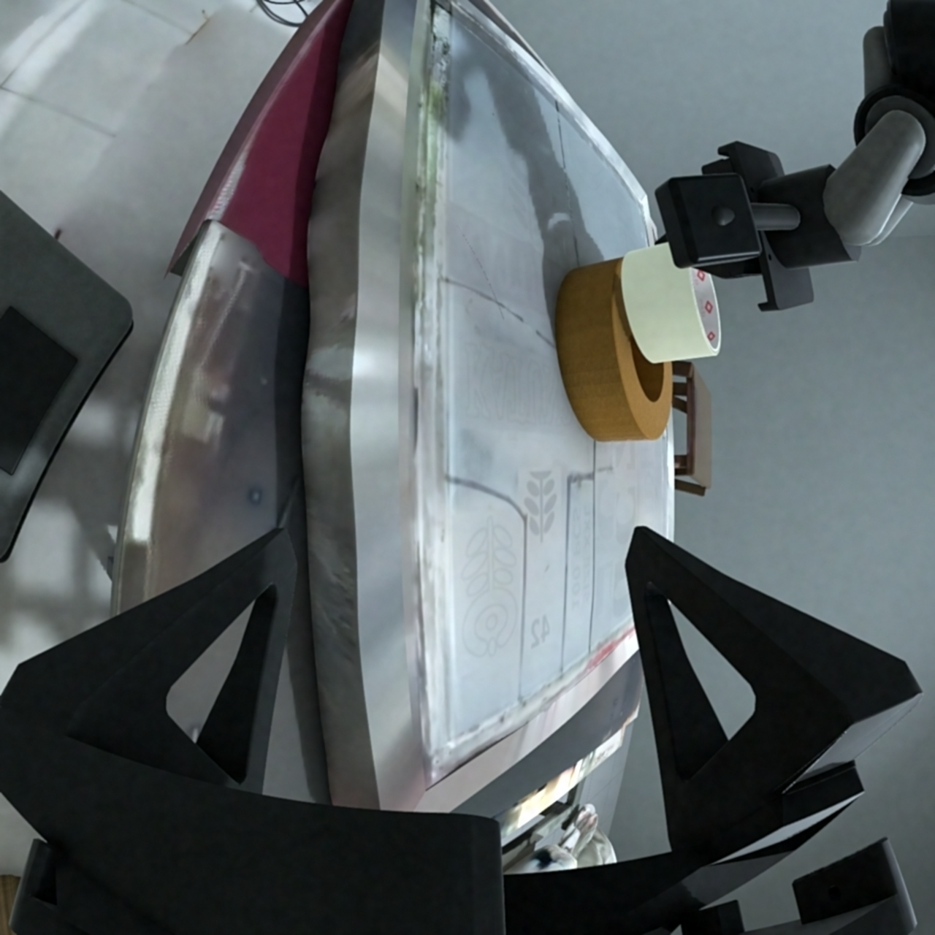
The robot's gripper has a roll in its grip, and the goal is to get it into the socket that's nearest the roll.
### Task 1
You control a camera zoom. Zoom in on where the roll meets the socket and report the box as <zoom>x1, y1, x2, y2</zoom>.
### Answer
<zoom>440, 140, 760, 460</zoom>
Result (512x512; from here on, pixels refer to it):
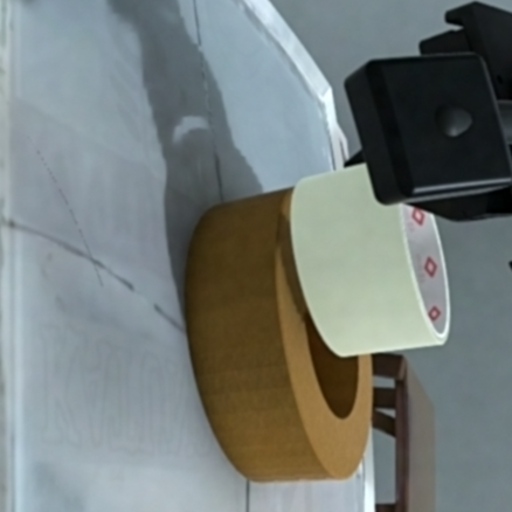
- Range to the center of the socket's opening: 37.9 cm

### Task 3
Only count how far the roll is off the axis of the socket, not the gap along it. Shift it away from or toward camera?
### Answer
Away

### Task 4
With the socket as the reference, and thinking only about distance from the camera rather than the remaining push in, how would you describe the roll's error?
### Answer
Closer to the camera than the target
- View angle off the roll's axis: 72°
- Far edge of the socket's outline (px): (355, 325)
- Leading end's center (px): (328, 266)
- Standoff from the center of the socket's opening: 7.6 mm

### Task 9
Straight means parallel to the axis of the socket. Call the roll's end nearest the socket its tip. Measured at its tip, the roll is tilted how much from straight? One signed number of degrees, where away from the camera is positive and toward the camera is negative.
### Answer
+2°

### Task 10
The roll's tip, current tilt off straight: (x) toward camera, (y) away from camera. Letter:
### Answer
y
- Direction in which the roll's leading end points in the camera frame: [-0.74, 0.02, 0.67]
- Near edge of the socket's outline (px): (307, 338)
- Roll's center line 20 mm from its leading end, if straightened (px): (368, 260)
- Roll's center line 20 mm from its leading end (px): (368, 259)
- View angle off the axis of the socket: 74°

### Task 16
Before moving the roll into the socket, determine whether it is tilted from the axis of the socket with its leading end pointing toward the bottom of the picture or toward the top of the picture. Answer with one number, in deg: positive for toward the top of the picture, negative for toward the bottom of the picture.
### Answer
-1
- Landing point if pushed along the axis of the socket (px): (313, 269)
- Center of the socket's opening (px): (333, 331)
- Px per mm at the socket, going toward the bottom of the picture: 2.0
